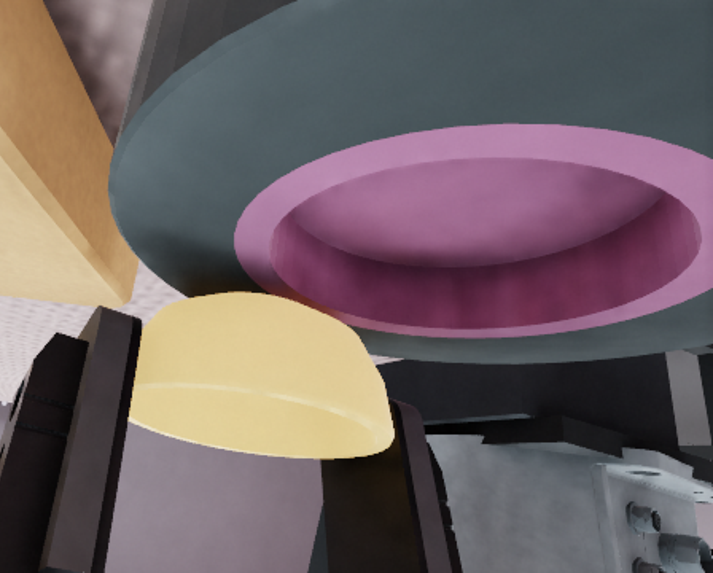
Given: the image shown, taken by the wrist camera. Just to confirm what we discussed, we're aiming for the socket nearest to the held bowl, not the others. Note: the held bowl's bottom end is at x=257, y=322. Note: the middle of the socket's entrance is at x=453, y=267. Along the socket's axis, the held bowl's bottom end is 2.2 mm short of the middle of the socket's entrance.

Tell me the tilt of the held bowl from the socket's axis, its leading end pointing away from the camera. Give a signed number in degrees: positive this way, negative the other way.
5

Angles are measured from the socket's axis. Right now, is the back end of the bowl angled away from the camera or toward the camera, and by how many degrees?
Toward the camera, 5 degrees

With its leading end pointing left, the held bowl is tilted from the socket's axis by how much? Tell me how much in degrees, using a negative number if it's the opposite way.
1
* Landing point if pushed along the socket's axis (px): x=258, y=312

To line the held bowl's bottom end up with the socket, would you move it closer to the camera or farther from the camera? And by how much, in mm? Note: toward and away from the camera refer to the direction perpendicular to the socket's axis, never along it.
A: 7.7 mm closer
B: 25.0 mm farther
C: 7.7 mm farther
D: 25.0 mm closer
D

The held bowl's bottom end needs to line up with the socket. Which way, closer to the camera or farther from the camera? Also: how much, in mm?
25.0 mm closer
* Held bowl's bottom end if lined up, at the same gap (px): x=453, y=282
